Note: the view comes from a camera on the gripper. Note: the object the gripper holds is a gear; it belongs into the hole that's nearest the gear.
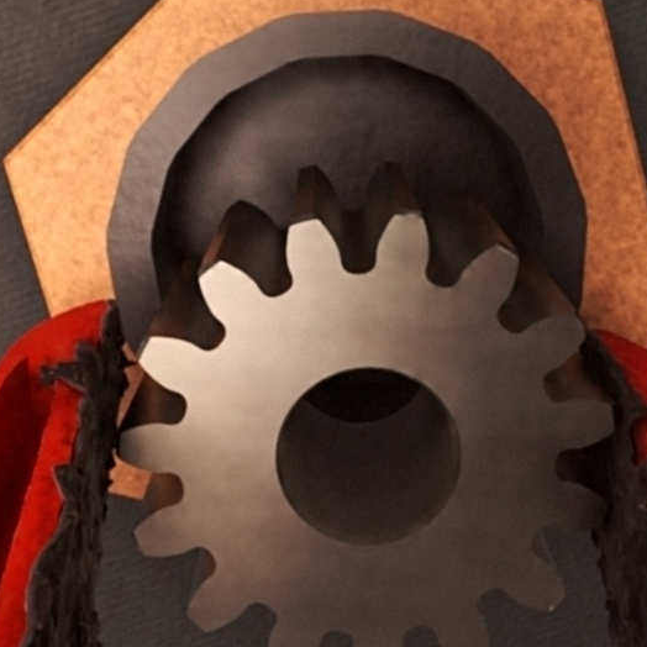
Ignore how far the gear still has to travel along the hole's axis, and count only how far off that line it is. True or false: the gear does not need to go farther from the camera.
True
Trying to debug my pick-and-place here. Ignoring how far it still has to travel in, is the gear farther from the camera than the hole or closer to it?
Farther
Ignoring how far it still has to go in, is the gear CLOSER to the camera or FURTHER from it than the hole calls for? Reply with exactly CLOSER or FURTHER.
FURTHER
